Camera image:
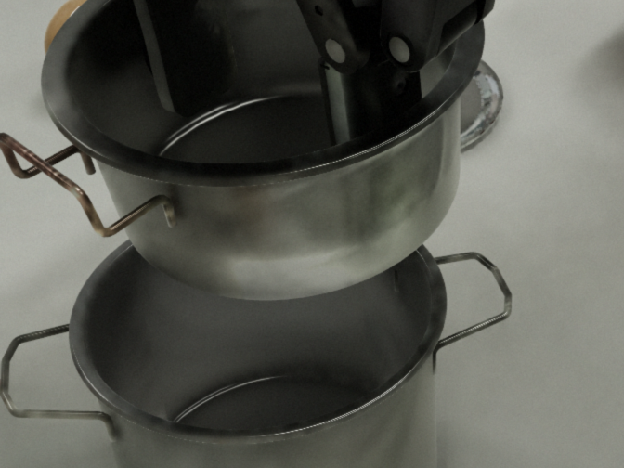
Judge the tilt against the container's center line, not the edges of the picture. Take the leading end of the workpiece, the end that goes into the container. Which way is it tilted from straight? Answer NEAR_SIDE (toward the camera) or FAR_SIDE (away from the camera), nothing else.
FAR_SIDE
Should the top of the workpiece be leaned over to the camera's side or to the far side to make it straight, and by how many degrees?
To the far side, 3.7 degrees.
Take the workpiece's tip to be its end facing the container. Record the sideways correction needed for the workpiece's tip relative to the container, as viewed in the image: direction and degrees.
Left, 3.5°
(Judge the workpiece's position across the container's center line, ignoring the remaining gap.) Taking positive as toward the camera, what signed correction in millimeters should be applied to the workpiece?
+13.6 mm
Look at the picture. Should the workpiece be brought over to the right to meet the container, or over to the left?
left
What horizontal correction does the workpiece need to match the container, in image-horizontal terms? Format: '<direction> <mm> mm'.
left 12.0 mm
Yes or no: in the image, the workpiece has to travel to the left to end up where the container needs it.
Yes
